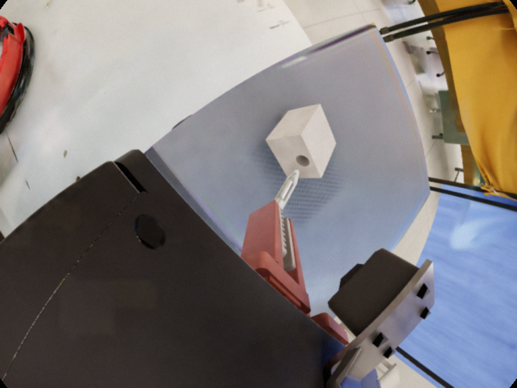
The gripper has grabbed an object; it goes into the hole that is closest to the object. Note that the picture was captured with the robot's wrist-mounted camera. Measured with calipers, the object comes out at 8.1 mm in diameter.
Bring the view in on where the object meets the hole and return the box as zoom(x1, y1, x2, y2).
zoom(230, 120, 330, 220)
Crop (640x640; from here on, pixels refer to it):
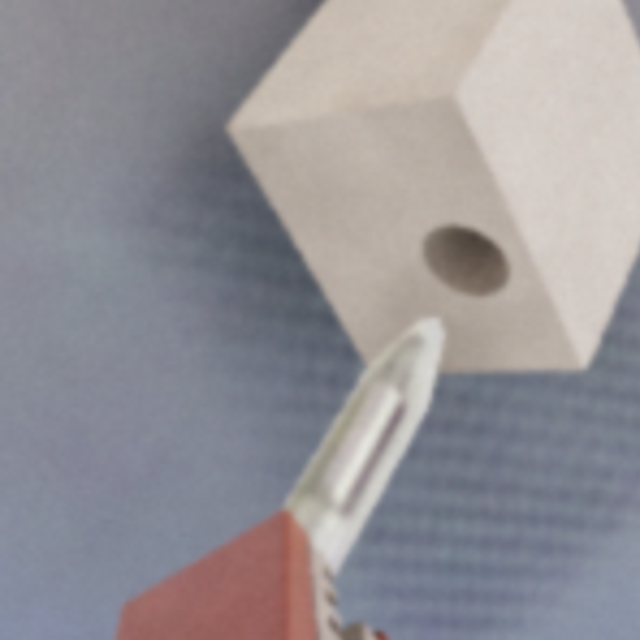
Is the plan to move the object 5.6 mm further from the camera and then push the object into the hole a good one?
No. That move goes the wrong way. Swing the object's tail end 6° further from the camera, pivoting on its leading end. Shift the object 5.6 mm nearer to the camera. Then push it straight in.
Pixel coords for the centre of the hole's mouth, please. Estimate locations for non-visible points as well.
[465, 261]
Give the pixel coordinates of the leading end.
[435, 320]
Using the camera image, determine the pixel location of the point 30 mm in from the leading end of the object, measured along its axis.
[336, 492]
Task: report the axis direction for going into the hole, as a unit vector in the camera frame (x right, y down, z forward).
[0.48, -0.73, 0.48]
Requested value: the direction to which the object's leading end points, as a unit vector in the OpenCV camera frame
[0.46, -0.67, 0.58]
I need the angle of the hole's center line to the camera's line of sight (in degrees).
48°
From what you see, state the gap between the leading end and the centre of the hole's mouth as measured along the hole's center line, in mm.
5.6 mm
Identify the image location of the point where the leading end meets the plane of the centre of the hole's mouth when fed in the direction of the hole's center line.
[452, 289]
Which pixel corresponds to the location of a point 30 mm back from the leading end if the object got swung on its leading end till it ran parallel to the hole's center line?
[329, 509]
